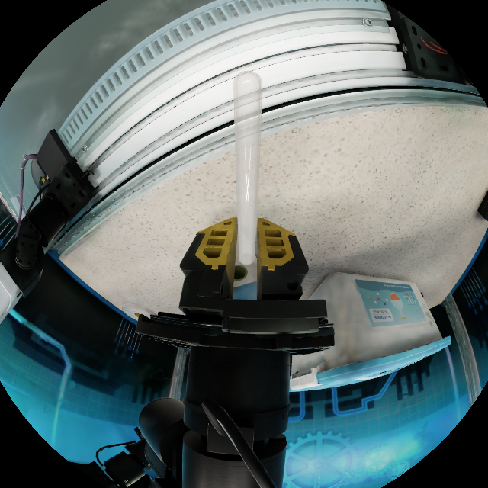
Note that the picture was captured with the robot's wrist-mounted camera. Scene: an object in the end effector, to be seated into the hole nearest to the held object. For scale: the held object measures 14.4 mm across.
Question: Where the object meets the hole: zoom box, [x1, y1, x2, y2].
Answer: [200, 200, 300, 300]
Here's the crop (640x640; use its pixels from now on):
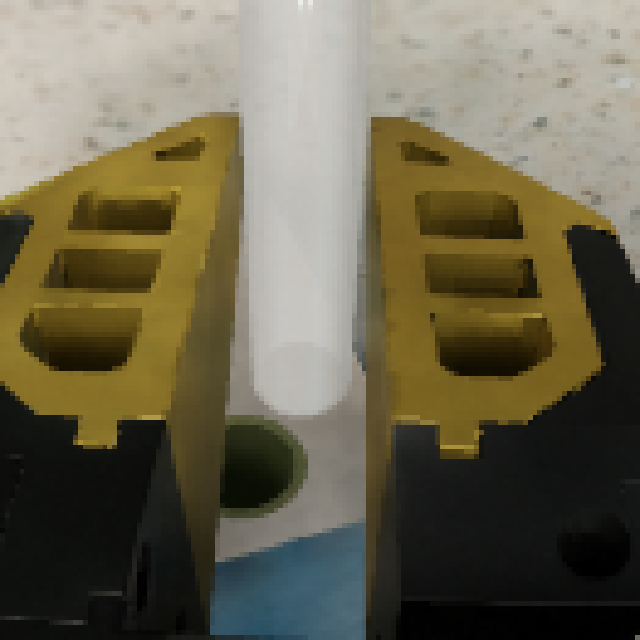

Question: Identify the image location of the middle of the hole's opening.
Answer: [241, 465]

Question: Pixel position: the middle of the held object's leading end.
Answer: [301, 377]

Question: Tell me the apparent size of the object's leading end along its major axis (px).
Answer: 97

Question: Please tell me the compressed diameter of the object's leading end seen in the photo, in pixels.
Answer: 78

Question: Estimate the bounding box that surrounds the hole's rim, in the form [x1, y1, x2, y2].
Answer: [188, 424, 295, 509]

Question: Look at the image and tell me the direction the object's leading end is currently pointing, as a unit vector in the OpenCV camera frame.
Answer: [0.00, 0.65, 0.76]

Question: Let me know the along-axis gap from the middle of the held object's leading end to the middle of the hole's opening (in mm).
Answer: 21.6

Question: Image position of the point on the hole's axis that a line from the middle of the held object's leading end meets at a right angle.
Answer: [237, 377]

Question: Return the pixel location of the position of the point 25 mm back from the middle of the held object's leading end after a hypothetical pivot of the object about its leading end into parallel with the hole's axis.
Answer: [302, 254]

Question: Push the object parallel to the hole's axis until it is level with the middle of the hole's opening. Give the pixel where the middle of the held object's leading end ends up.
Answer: [300, 466]

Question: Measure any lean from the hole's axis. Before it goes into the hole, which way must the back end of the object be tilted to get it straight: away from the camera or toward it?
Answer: The back end must be tilted 5° away from the camera.

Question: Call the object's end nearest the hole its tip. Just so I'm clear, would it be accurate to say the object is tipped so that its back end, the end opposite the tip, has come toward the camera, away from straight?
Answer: Yes

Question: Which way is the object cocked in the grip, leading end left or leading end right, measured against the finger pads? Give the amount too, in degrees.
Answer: 0 degrees
